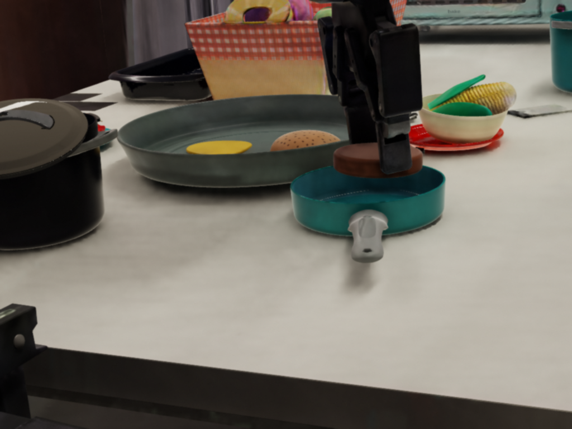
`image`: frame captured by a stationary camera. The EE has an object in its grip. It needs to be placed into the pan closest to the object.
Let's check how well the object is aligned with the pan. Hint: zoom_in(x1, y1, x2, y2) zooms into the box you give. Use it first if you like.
zoom_in(222, 0, 572, 350)
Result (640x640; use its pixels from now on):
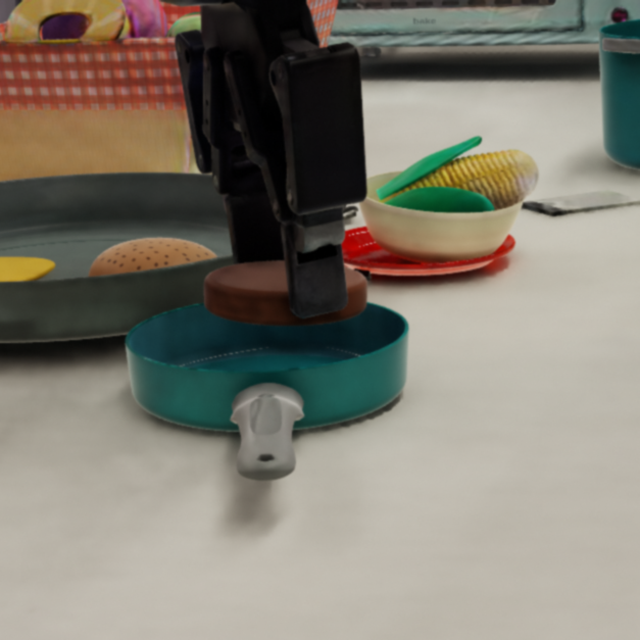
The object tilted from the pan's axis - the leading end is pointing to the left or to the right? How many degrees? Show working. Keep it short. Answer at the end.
Leading end at (284, 308)
10 mm back along its center line: (285, 284)
If it were straight, that would be at (283, 284)
The difference has a component of 1.5 px to the right
At about 2.51 px/mm, that's 1.5 / 2.51 = 0.6 mm
Its top leans asin(0.6 / 10) = 3° that way, so its leading end points to the left
Final answer: Left, 3 degrees
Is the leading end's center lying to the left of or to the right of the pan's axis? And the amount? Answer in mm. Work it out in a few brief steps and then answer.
Leading end at (284, 308), pan at (266, 331)
Gap along the axis ≈ 8.5 mm
Pushed straight in, it lands at (285, 329)
Its miss has a component of 19.7 px to the right
Scale that way ≈ 2.5 px/mm
Offset = 19.7 / 2.5 = 7.9 mm
Final answer: Right, 7.9 mm
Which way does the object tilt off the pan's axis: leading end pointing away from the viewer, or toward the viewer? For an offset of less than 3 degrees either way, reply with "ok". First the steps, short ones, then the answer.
If it were straight, the object would be seen about 75° from end-on
It's seen about 77° from end-on
Its top leans 77 - 75 = 2° away from the viewer, so its leading end points toward the viewer
Final answer: ok
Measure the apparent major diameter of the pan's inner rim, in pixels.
276 px
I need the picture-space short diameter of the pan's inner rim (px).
73 px
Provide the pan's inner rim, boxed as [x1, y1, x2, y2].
[129, 296, 404, 370]
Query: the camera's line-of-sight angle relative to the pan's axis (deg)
75 degrees
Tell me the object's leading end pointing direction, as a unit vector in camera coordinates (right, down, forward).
[0.01, 0.96, 0.26]
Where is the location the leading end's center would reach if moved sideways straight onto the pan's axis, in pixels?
(265, 310)
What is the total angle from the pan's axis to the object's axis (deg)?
4 degrees
